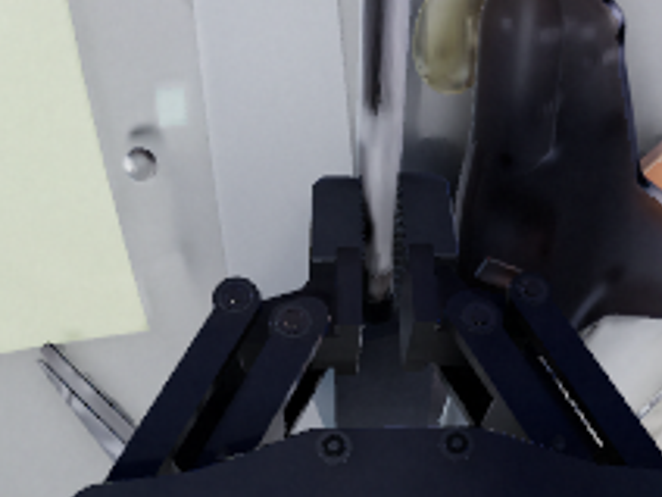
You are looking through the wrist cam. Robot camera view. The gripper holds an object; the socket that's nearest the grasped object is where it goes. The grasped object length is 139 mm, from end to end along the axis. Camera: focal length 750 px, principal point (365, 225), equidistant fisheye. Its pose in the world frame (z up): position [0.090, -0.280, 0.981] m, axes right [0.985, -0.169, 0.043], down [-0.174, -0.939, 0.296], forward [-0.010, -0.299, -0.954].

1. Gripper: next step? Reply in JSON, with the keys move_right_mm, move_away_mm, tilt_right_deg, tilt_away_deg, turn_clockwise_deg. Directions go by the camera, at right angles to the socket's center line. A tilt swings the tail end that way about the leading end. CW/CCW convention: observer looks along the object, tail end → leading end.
{"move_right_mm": 0.5, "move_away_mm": 3.0, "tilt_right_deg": 0, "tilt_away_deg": 0, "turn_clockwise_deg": 0}
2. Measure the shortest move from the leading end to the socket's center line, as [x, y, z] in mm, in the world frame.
[0.9, 0.9, -2.8]
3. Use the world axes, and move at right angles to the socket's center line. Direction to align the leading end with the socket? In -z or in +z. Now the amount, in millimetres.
2.8 mm -z
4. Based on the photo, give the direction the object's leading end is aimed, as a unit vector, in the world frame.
[-0.17, -0.92, -0.35]
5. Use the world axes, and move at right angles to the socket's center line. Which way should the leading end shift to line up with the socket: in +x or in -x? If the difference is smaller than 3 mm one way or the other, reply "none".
none
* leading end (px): (373, 292)
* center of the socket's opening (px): (375, 309)
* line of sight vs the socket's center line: 45°
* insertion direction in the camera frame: [-0.02, 0.79, 0.62]
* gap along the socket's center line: 7.6 mm
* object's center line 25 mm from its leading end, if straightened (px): (376, 191)
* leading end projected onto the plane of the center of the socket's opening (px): (372, 319)
